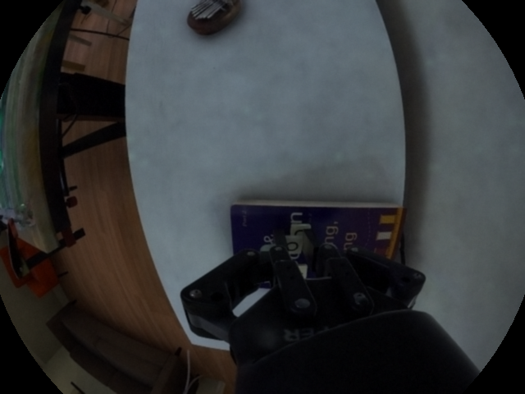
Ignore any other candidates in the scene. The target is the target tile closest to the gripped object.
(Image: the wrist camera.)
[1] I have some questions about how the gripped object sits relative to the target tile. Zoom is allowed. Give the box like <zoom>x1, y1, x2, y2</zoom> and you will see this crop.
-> <zoom>230, 180, 330, 280</zoom>
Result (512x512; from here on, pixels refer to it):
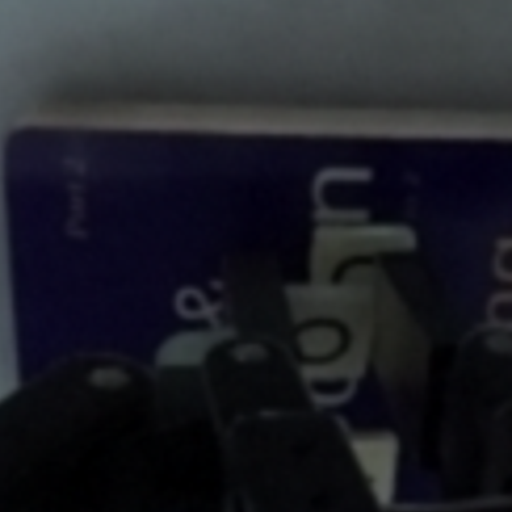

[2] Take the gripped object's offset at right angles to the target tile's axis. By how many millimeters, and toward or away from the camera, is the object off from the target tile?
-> 2 mm away from the camera.

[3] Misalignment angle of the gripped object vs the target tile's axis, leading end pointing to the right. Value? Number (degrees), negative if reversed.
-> -4

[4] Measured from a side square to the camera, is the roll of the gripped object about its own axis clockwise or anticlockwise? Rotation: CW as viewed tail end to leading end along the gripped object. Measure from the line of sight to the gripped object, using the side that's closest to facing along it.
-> Clockwise

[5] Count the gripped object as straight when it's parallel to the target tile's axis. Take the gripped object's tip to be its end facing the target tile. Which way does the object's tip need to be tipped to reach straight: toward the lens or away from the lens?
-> Away from the lens, by 11°.
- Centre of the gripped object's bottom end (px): [315, 326]
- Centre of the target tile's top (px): [362, 280]
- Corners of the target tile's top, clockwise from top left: [314, 232], [417, 234], [408, 325], [309, 324]
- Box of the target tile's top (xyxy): [309, 232, 417, 325]
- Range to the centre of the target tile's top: 18.9 cm
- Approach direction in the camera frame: [0.10, -0.25, 0.96]
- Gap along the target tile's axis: 12 mm
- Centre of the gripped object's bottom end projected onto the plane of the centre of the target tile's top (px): [313, 296]
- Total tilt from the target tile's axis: 12 degrees
